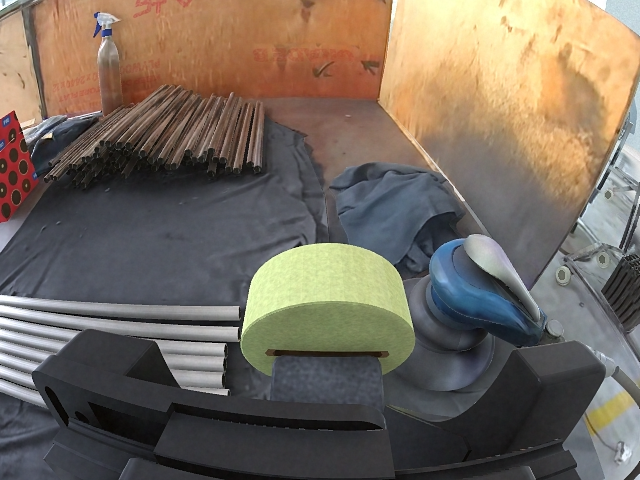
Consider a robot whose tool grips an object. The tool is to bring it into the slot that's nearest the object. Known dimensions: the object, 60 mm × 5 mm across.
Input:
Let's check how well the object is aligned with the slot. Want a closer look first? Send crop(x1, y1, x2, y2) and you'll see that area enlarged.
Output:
crop(230, 250, 460, 480)
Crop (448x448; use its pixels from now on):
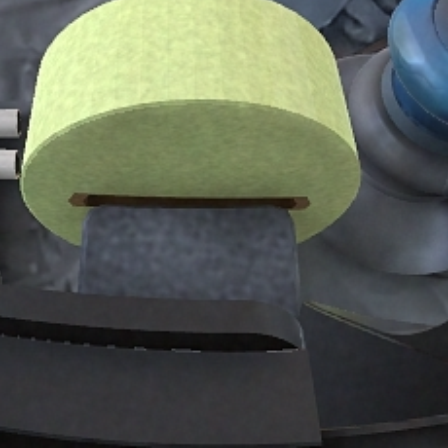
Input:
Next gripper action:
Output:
Tilt the object's rear end 7° nearer to the camera, pivoting on its leading end. Turn it 3° clockwise, as seen from its rear end. Then slide it straight in.
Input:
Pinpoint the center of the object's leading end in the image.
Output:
[189, 205]
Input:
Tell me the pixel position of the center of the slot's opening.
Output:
[191, 204]
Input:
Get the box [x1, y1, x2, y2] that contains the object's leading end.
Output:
[92, 201, 284, 208]
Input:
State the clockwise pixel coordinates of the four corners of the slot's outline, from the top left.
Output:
[82, 194], [300, 197], [294, 209], [83, 205]
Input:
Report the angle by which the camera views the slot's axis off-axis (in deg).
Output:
62
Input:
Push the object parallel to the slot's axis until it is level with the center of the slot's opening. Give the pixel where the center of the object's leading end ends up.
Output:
[189, 204]
